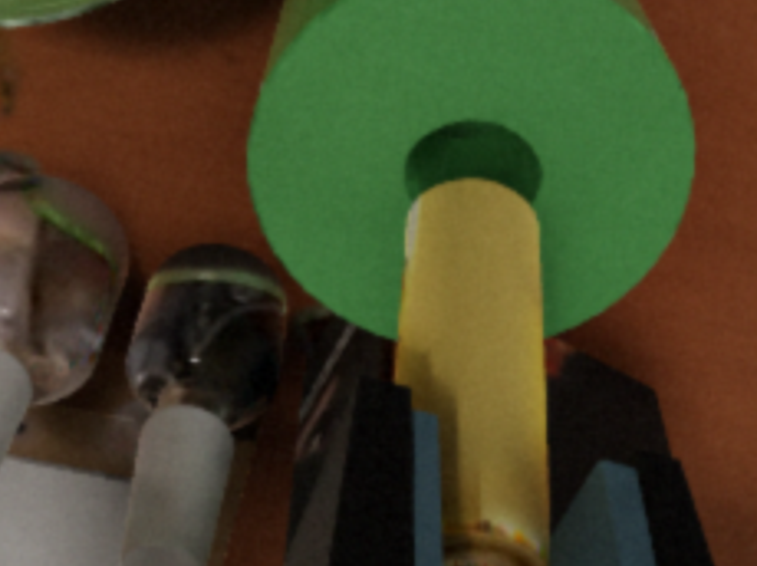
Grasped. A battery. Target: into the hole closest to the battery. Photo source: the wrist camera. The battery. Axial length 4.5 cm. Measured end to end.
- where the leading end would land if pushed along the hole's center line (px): (465, 148)
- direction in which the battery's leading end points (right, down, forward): [0.05, -0.81, 0.59]
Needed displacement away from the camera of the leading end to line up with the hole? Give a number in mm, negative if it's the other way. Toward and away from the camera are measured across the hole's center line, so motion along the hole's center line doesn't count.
3.9
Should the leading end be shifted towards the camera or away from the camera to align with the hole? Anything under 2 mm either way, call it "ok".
away
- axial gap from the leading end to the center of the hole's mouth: 17.6 mm
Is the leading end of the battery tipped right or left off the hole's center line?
right
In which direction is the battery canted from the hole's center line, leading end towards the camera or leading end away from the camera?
towards
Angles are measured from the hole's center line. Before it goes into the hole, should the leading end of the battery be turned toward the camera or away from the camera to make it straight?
away
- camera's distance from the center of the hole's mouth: 13.9 cm
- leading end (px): (472, 221)
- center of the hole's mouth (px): (473, 175)
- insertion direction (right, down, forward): [-0.02, -0.69, 0.72]
